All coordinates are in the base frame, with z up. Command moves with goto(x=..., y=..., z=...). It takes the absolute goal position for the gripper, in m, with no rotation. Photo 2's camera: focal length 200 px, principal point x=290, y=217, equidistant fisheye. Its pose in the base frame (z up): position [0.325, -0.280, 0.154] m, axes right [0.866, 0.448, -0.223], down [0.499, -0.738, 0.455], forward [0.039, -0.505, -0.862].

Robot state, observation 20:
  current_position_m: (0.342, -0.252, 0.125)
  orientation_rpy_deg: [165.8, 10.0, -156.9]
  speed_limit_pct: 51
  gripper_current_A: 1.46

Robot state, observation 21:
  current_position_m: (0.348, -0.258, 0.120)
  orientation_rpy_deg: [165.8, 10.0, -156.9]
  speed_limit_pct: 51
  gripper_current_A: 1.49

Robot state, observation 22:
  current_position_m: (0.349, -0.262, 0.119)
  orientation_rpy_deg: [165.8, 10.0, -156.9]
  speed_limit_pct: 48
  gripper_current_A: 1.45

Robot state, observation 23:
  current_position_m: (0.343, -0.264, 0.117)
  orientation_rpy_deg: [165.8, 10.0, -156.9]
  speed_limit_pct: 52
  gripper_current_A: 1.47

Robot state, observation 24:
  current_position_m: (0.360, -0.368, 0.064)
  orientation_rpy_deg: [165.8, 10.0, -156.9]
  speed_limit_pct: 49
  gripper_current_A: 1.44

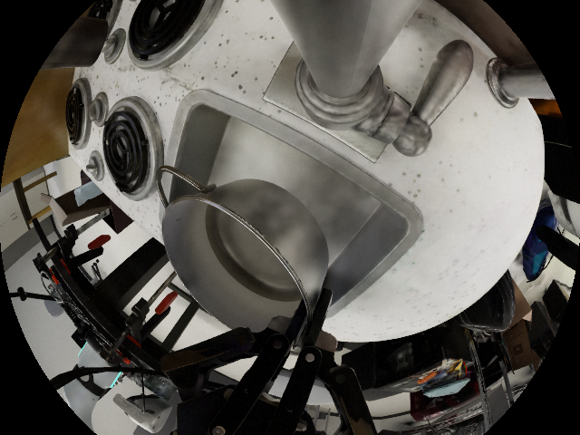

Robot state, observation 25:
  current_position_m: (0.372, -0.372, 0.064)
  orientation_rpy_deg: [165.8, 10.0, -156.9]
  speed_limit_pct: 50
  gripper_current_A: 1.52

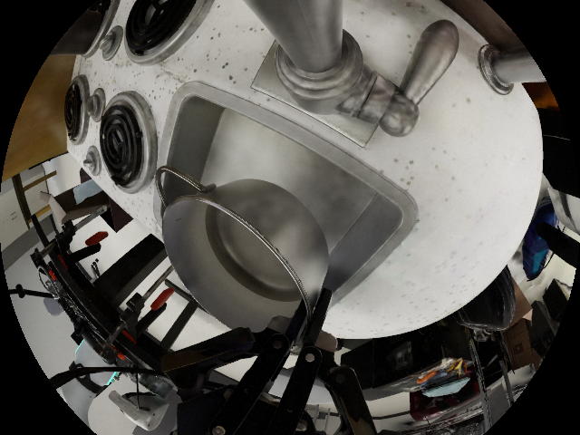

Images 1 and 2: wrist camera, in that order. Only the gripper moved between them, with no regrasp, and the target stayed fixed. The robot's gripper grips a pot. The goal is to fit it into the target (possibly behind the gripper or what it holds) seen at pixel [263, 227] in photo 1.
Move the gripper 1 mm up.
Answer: goto(x=0.372, y=-0.372, z=0.065)
